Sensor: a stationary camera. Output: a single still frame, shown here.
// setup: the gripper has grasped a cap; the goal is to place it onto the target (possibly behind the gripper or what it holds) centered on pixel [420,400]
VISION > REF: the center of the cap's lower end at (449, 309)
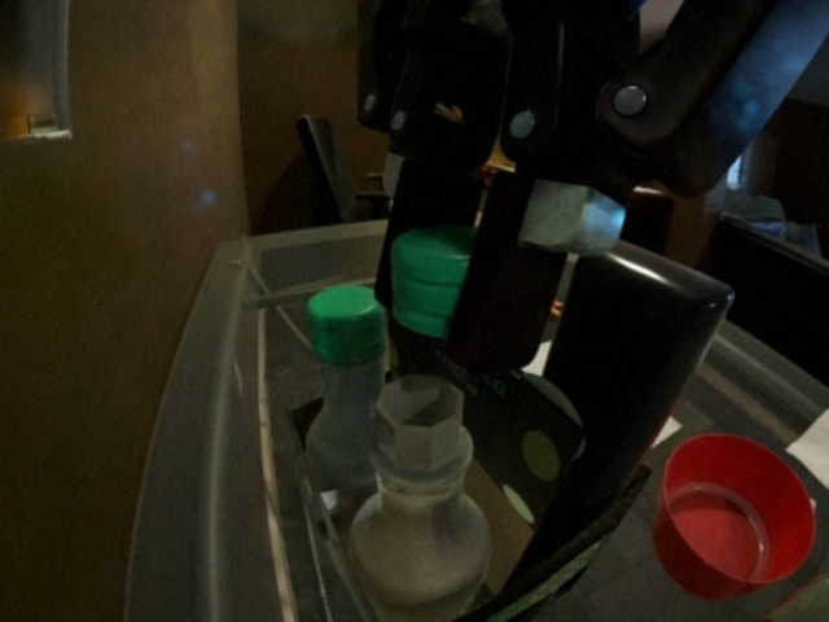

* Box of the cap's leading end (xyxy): [393, 286, 505, 339]
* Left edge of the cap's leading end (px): (393, 308)
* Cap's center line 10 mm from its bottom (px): (450, 268)

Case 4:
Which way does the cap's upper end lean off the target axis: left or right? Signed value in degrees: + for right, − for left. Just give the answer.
-1

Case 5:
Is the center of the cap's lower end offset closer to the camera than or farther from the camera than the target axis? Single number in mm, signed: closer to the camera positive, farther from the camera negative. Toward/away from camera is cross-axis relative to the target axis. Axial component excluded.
-12.4

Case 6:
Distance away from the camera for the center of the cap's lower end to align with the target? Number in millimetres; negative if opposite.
-12.4
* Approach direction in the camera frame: [0.01, 0.88, 0.47]
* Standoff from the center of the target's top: 16.6 mm
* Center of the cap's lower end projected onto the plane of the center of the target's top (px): (446, 368)
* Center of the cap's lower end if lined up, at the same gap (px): (420, 337)
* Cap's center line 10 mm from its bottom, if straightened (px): (450, 268)
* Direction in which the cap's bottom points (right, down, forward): [0.02, 0.88, 0.47]
